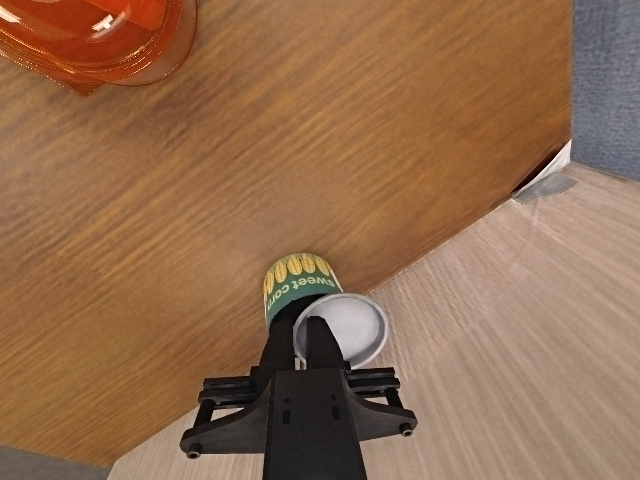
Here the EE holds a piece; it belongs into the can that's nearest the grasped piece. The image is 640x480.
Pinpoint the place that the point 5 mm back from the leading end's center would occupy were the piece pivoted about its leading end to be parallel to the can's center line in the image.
[341, 333]

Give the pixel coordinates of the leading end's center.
[339, 327]

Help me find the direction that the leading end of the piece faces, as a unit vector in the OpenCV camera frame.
[-0.12, -0.35, 0.93]

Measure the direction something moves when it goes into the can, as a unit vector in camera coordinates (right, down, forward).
[-0.25, -0.45, 0.86]

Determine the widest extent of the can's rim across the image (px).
85 px

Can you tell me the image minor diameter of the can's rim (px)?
59 px

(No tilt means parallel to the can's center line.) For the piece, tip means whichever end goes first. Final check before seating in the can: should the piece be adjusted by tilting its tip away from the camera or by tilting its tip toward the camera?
It should be adjusted by tilting its tip 8.6° toward the camera.

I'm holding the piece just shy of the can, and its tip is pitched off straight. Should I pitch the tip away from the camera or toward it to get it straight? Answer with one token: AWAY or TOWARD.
TOWARD

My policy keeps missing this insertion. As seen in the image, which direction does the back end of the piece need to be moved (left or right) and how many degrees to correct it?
Right, 5.2 degrees

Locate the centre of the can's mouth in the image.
[312, 327]

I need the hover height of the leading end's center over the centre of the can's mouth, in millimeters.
9.1 mm
